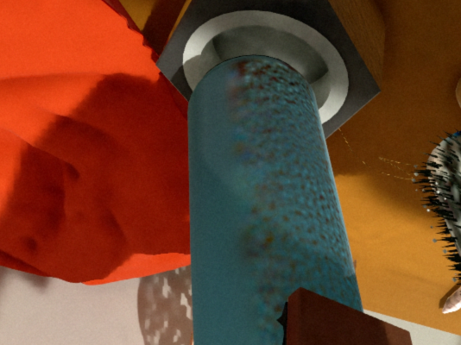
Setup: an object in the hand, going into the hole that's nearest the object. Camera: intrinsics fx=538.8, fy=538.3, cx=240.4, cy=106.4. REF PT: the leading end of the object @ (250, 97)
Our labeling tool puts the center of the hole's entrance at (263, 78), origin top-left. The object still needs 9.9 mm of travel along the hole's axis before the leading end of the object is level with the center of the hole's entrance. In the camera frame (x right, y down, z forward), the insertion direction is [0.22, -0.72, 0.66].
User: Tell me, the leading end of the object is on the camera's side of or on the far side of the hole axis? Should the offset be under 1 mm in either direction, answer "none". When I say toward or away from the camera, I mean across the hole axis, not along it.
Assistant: none
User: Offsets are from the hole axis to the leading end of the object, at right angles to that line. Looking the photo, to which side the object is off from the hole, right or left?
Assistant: Left
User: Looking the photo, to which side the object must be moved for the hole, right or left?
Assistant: Right
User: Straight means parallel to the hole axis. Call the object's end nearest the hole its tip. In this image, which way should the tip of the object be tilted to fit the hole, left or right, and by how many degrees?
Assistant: Right, 16 degrees
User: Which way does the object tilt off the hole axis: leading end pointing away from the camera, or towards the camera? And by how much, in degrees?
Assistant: 6° away
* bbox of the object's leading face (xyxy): [194, 53, 305, 135]
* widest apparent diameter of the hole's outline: 135 px
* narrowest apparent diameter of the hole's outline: 95 px
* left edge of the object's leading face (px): (193, 92)
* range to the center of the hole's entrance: 19.3 cm
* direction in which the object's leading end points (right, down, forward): [-0.07, -0.70, 0.71]
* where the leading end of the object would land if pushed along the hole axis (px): (255, 77)
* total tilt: 17°
